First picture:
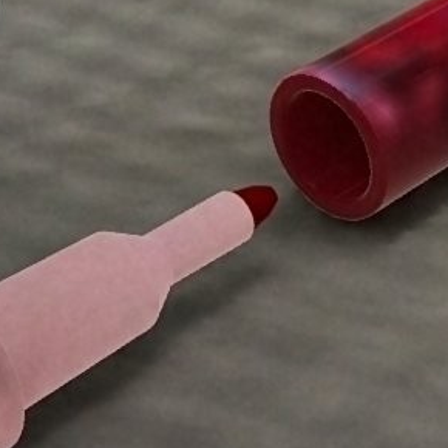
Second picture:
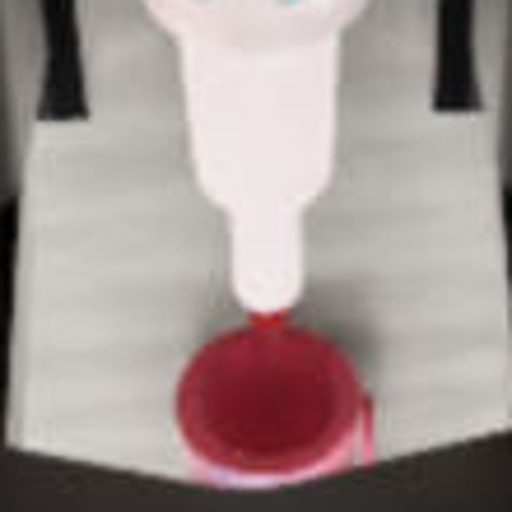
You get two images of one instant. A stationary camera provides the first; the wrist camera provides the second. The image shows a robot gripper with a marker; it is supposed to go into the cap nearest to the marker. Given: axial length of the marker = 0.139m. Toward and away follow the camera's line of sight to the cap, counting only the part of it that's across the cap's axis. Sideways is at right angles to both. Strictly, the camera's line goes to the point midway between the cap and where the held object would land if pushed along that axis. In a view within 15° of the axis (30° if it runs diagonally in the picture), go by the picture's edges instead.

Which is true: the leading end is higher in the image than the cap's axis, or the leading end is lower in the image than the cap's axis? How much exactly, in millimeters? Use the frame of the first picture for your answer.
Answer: lower, 1.2 mm
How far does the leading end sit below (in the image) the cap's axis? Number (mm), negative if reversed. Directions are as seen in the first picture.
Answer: 1.2
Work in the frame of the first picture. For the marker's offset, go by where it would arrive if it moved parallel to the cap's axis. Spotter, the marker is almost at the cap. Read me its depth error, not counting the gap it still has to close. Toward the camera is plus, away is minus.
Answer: -1.2 mm
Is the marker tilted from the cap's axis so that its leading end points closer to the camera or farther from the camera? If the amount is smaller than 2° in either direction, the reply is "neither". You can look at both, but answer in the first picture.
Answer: neither
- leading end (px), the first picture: [270, 194]
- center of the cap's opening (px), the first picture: [324, 148]
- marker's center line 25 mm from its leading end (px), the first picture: [71, 310]
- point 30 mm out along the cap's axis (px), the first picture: [91, 286]
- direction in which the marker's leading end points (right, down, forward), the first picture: [0.67, -0.39, 0.63]
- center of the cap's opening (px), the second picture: [268, 395]
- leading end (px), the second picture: [269, 324]
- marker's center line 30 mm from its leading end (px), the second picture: [259, 54]
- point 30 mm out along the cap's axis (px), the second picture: [254, 142]
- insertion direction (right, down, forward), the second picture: [0.03, 0.73, 0.68]
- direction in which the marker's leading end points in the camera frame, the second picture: [0.02, 0.73, 0.69]
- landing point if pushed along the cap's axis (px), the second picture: [272, 378]
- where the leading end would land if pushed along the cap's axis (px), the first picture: [324, 162]
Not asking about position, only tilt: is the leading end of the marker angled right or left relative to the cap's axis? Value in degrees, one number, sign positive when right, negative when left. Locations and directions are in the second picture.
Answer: -0.5
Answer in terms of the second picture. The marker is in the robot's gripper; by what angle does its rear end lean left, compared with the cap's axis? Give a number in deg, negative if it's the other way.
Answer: -0.5
